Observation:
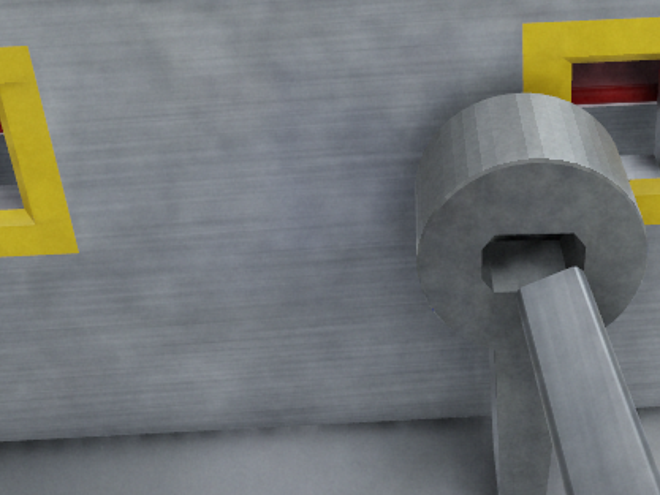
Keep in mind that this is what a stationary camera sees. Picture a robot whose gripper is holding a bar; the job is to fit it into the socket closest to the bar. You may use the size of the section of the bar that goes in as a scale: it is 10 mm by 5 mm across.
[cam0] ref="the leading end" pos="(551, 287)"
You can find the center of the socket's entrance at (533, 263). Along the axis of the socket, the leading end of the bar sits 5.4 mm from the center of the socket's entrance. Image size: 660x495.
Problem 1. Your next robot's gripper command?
Tilt the bar's tail end 3 degrees left and 5 degrees away from the camera, pivoting on its leading end. Roll it 22 degrees clockwise, as seen from its tail end. Move the bar 1.8 mm left. Then slide it straight in.
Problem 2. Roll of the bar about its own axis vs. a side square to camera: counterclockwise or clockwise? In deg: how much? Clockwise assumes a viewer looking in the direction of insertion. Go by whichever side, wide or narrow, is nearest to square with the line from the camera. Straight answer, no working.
5 degrees counterclockwise
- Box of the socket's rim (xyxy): [481, 233, 585, 292]
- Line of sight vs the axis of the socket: 34 degrees
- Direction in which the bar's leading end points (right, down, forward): [-0.09, -0.42, 0.90]
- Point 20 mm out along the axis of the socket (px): (549, 350)
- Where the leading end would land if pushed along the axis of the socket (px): (546, 265)
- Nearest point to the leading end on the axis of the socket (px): (537, 284)
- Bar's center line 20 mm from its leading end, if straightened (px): (570, 380)
